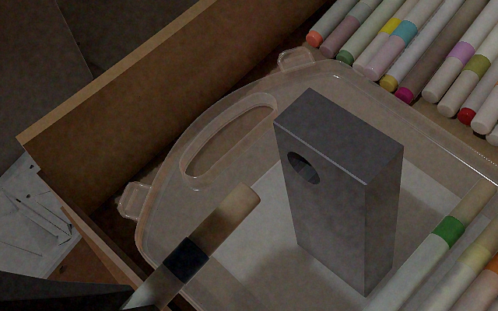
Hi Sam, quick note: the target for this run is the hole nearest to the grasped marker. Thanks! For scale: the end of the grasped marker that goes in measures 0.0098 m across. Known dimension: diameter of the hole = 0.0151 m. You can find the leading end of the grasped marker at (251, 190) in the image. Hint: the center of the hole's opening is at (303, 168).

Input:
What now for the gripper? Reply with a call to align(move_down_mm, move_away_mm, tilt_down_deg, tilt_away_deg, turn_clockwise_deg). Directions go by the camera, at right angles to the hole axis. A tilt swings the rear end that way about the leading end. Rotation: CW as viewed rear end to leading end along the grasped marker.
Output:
align(6.8, -2.7, -3, -7, 0)
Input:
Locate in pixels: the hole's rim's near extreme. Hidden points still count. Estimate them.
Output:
(309, 162)
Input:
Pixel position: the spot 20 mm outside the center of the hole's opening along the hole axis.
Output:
(263, 207)
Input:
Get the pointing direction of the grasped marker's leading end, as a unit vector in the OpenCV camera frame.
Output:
[0.68, -0.71, 0.20]
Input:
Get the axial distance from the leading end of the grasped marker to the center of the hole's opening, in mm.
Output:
18.3
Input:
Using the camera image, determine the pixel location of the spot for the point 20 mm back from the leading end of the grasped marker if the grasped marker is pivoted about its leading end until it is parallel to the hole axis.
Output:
(209, 231)
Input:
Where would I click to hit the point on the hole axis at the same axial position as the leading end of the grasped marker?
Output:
(267, 203)
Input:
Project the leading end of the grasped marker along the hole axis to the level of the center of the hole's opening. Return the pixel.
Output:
(287, 156)
